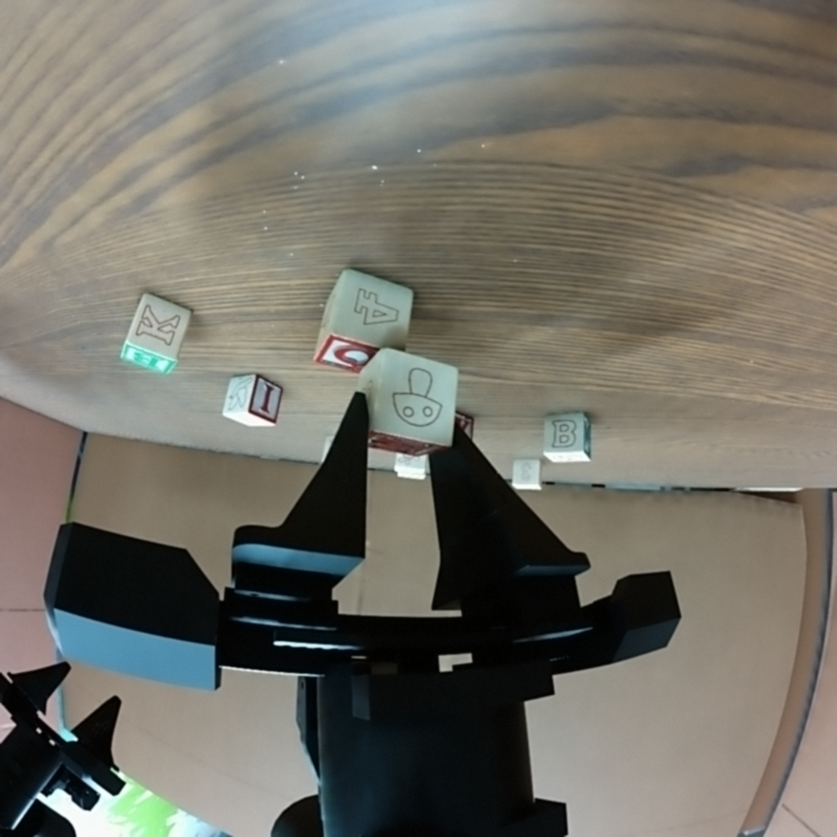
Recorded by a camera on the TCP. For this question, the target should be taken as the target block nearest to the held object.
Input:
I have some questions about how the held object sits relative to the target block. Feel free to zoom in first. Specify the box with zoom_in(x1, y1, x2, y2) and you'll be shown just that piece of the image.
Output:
zoom_in(250, 250, 580, 580)
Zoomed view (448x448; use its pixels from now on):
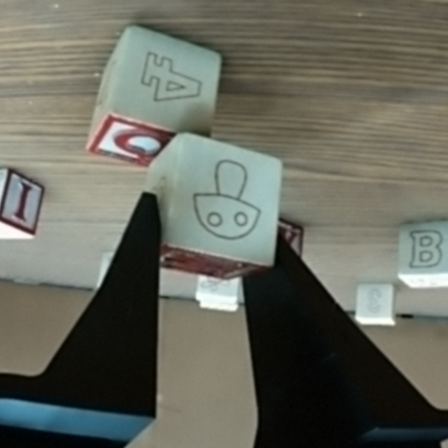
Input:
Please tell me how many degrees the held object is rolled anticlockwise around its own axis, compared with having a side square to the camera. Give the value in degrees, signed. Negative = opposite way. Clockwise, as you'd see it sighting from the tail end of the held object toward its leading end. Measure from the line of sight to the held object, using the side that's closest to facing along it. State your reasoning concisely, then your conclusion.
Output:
Across its leading end, its midline runs from (162,148) to (260,174)
Square to the camera, that would run from (160,155) to (265,168)
So it's rolled about 20° clockwise
So: -20
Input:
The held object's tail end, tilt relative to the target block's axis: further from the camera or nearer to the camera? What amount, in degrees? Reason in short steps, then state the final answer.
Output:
If it were straight, the held object would be seen about 67° from end-on
It's seen about 68° from end-on
Its tail end leans 68 - 67 = 1° further from the camera, so its leading end points nearer to the camera
So: Further, 1°
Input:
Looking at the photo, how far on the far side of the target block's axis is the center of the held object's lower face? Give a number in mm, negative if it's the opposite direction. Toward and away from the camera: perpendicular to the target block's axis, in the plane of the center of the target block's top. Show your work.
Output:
Leading end at (213,161), target block at (144,147)
Gap along the axis ≈ 3.1 mm
Pushed straight on, it lands at (214,151)
Its miss has a component of 6.5 px nearer to the camera
Scale that way ≈ 1.38 px/mm
Offset = 6.5 / 1.38 = 4.7 mm
So: -4.7
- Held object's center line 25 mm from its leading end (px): (202,247)
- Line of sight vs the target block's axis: 67°
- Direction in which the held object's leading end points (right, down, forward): [0.11, -0.96, 0.26]
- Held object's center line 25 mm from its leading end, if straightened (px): (202,247)
